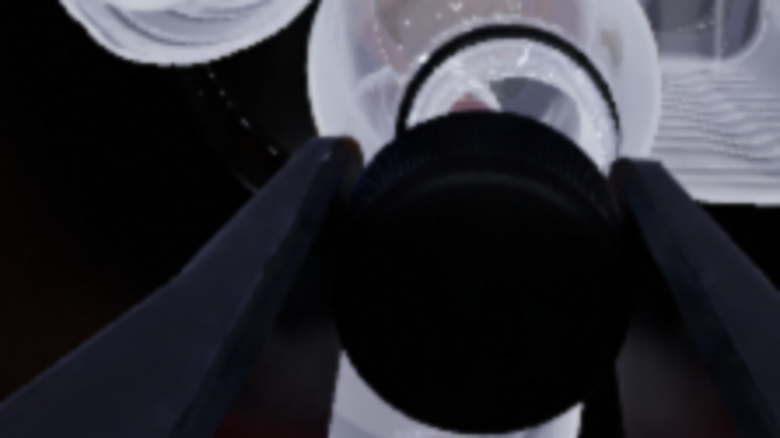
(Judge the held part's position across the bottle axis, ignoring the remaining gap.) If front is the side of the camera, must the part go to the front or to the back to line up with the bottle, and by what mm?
To the front, 1 mm.
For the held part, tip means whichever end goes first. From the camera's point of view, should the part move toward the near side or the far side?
Toward the near side.
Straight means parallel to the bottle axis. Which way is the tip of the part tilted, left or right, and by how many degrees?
Right, 7 degrees
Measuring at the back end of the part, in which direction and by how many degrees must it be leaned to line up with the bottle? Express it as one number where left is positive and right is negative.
-7°
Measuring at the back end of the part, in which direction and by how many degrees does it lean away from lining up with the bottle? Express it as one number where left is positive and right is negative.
+7°
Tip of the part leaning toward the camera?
Yes
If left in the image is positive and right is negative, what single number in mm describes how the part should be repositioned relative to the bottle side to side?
-6 mm
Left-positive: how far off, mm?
6 mm
